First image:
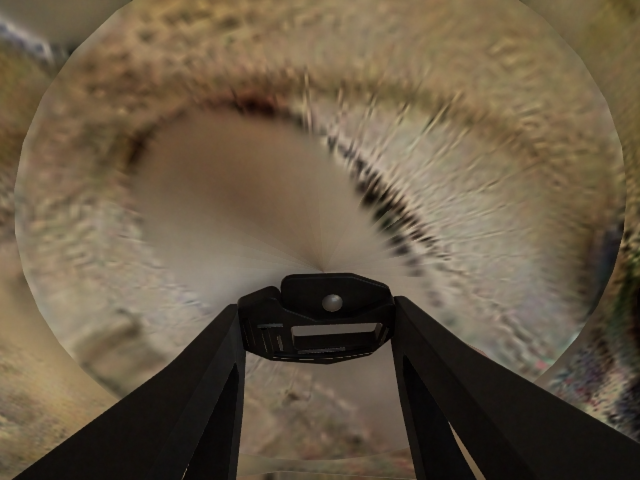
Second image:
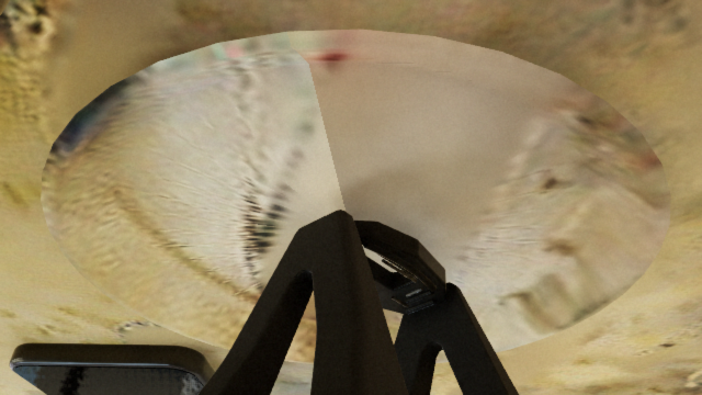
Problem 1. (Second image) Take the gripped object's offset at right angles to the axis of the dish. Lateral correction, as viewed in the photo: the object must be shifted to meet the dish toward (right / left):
Left
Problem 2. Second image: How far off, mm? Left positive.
-6 mm
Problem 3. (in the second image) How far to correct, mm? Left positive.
6 mm
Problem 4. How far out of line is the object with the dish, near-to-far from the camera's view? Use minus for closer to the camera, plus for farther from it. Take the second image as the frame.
-4 mm
